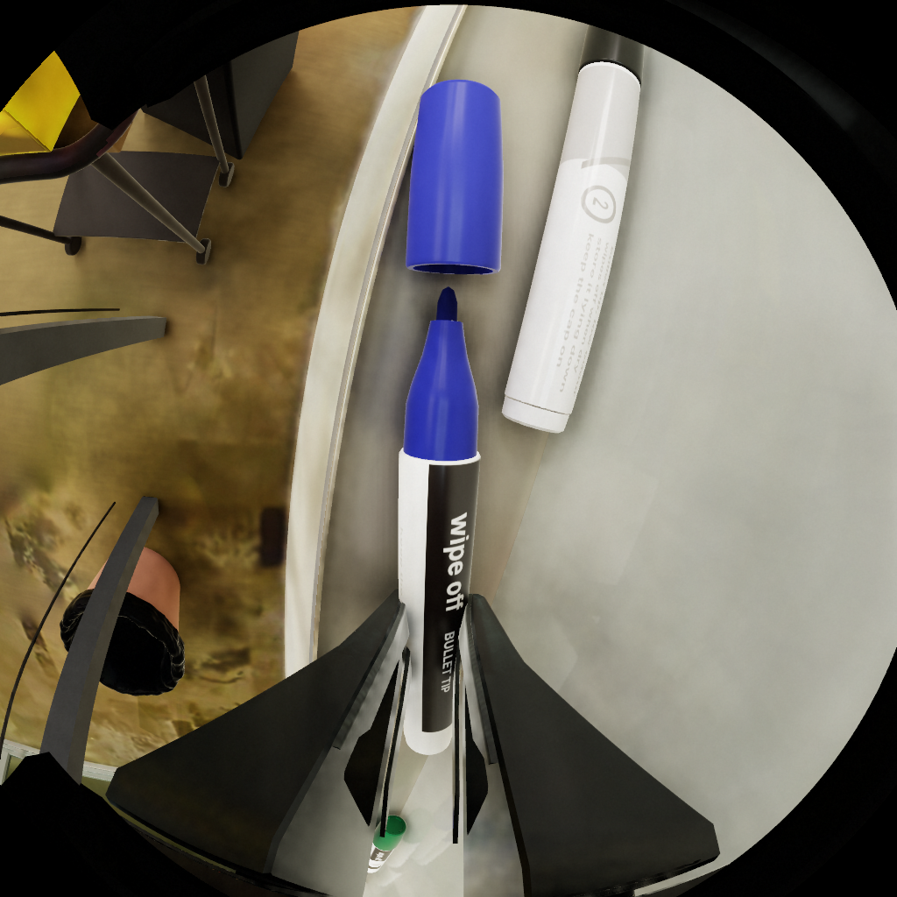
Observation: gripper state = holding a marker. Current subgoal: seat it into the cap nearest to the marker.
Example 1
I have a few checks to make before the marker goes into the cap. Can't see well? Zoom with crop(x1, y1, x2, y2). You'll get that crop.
crop(340, 190, 570, 420)
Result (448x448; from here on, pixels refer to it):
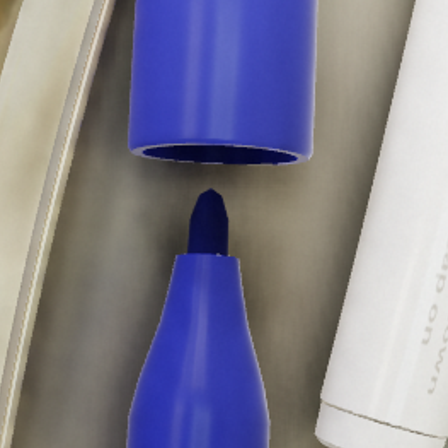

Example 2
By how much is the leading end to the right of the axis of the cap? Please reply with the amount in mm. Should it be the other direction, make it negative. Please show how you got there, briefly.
Leading end at (211, 187), cap at (220, 154)
Gap along the axis ≈ 3.1 mm
Pushed straight in, it lands at (212, 159)
Its miss has a component of 7.5 px to the left
Scale that way ≈ 9.91 px/mm
Offset = 7.5 / 9.91 = 0.8 mm
Answer: -0.8

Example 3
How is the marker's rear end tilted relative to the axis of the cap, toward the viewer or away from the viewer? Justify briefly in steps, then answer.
If it were straight, the marker would be seen about 86° from end-on
It's seen about 79° from end-on
Its rear end leans 86 - 79 = 7° toward the viewer, so its leading end points away from the viewer
Answer: toward

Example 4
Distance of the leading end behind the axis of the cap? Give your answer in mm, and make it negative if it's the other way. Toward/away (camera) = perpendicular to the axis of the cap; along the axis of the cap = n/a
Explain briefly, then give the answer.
Leading end at (211, 187), cap at (220, 154)
Gap along the axis ≈ 3.1 mm
Pushed straight in, it lands at (212, 159)
Its miss has a component of 5.2 px away from the viewer
Scale that way ≈ 1.03 px/mm
Offset = 5.2 / 1.03 = 5.0 mm
Answer: +5.0
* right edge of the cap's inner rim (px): (297, 159)
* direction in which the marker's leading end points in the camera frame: [0.05, -0.97, -0.23]
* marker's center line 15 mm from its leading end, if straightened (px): (205, 327)
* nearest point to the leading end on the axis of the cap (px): (218, 184)
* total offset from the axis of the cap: 5.1 mm
